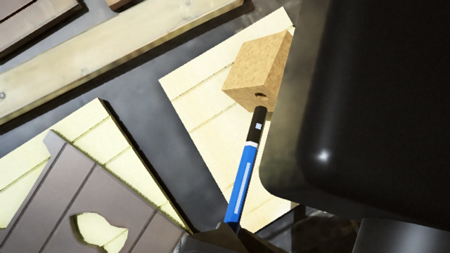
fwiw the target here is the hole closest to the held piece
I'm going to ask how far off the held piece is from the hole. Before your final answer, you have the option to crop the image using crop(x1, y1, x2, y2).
crop(210, 50, 310, 150)
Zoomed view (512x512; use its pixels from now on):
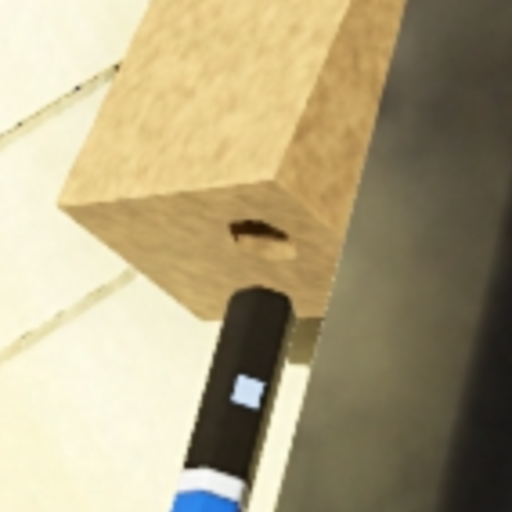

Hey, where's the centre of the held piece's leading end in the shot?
x=266, y=294

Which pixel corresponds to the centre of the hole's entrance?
x=263, y=239

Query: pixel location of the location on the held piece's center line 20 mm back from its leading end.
x=223, y=457

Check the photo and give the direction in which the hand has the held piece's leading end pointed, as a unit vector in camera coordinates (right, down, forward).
[0.27, -0.89, 0.36]

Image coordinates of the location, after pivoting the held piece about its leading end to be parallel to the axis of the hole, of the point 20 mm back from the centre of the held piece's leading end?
x=199, y=452

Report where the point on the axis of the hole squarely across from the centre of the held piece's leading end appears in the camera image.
x=235, y=305

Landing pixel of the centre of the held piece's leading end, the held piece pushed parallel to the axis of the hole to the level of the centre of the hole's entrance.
x=294, y=227

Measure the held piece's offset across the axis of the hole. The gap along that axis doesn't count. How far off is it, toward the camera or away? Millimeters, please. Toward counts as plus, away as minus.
+7 mm

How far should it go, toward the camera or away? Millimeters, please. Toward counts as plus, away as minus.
-7 mm

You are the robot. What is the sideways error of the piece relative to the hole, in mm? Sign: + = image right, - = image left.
+3 mm

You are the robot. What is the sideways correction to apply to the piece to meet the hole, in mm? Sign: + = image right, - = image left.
-3 mm

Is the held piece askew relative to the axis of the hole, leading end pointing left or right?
left

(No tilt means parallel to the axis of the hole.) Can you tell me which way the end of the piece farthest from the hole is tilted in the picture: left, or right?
Right
